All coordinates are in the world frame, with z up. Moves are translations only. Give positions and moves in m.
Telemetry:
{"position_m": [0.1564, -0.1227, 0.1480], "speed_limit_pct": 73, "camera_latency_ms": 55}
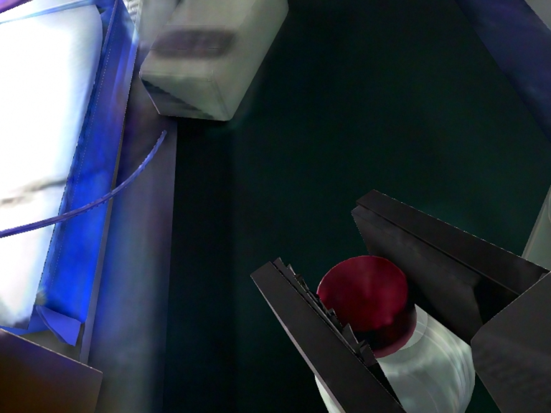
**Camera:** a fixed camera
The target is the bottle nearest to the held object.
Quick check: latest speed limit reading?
73%
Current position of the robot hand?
[0.1564, -0.1227, 0.1480]
